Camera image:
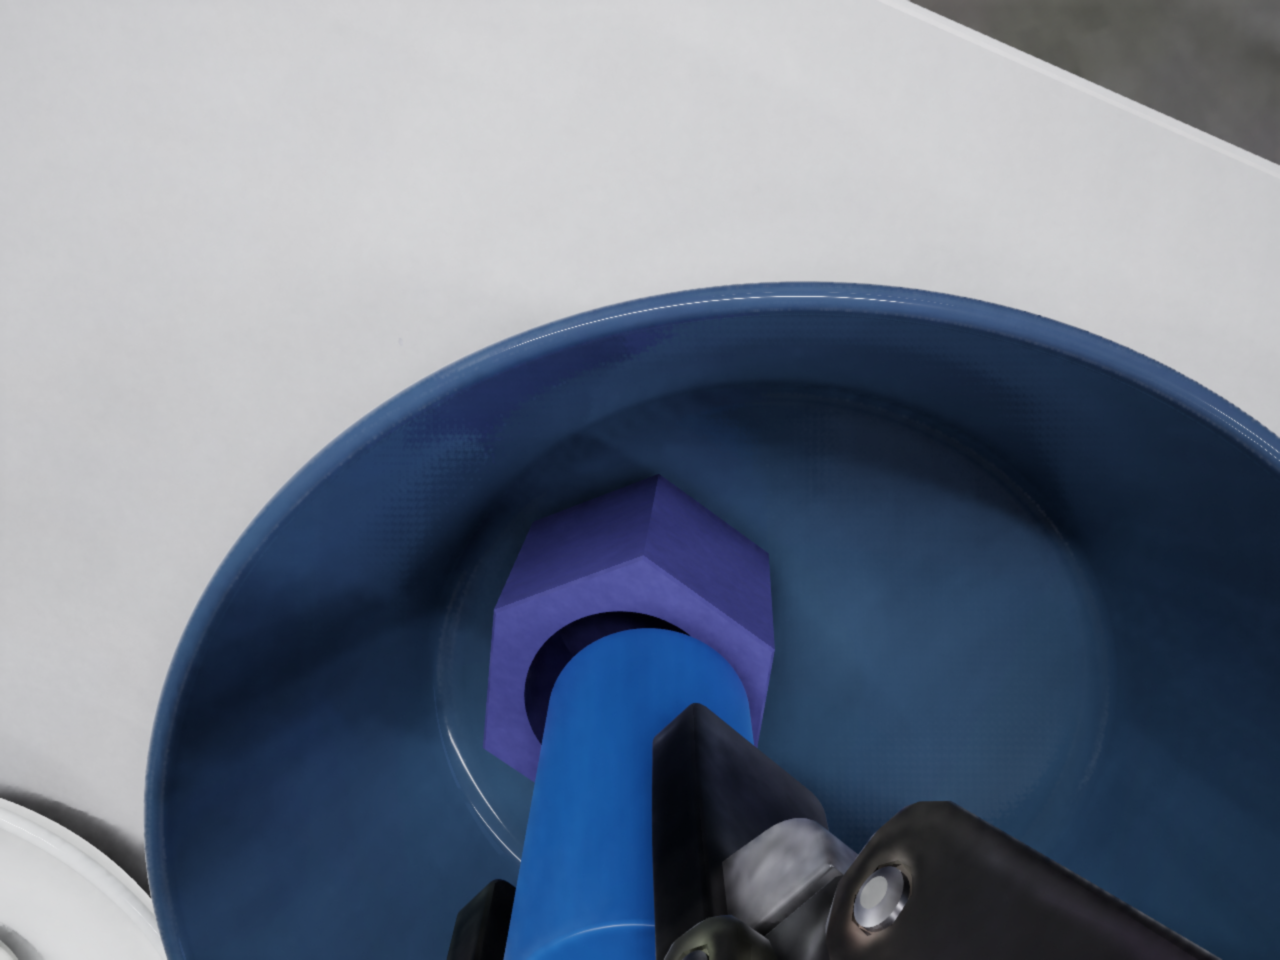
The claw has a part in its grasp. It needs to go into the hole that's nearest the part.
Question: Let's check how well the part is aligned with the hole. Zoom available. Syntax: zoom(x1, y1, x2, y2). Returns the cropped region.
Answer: zoom(340, 450, 850, 960)
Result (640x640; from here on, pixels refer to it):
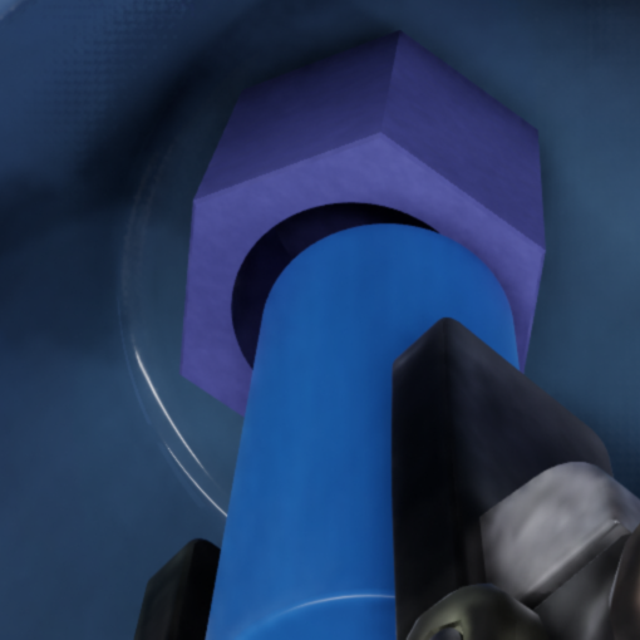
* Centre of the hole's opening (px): (356,316)
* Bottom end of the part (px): (387,333)
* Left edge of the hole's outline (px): (231,296)
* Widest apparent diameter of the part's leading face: 252 px
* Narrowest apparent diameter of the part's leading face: 216 px
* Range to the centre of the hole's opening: 17.5 cm
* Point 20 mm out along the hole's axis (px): (339,414)
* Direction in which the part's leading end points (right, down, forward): [0.02, -0.35, 0.94]
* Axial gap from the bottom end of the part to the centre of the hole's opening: 2.7 mm
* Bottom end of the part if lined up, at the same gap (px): (354,328)
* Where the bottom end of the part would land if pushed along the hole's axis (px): (389,321)
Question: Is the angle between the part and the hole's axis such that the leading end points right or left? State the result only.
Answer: Left
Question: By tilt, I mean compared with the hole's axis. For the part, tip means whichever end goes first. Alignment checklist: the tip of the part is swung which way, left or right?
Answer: left
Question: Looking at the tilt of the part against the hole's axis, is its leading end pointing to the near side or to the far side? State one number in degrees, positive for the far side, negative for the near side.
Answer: 0
